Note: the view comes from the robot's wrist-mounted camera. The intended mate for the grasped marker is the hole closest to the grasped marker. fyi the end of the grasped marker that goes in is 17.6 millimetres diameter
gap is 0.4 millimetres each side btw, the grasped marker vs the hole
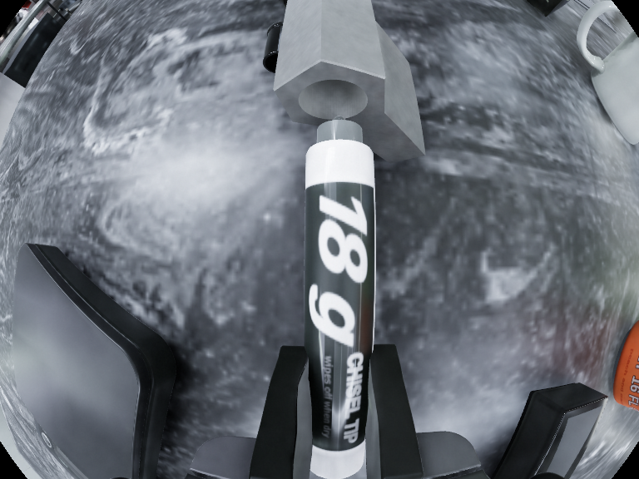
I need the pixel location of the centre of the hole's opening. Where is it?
[333, 101]

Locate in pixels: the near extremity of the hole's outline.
[332, 79]

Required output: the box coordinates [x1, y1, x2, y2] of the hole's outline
[298, 79, 367, 119]

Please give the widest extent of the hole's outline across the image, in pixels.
69 px

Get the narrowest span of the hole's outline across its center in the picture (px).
40 px

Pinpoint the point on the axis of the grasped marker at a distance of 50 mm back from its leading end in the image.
[339, 303]

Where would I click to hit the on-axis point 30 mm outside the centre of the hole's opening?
[333, 208]

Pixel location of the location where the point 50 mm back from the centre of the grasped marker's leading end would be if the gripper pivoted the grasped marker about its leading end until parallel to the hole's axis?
[339, 305]

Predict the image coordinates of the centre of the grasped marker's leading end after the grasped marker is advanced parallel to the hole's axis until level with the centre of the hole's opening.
[339, 109]

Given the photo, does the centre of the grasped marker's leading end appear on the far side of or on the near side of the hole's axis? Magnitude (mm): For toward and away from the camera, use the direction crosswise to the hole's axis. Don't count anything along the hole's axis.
Far side, 3.9 mm

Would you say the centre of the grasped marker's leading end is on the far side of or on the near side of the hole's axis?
Far side

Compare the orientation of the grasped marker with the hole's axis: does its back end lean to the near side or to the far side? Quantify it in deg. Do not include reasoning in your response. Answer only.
Far side, 3°

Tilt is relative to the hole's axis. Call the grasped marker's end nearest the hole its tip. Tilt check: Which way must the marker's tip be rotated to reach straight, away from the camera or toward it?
The tip must be rotated 3° away from the camera.

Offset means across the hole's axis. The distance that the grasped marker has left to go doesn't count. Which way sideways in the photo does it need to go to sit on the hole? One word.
left

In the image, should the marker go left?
Yes

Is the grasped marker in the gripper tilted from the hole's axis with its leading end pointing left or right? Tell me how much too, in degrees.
0°
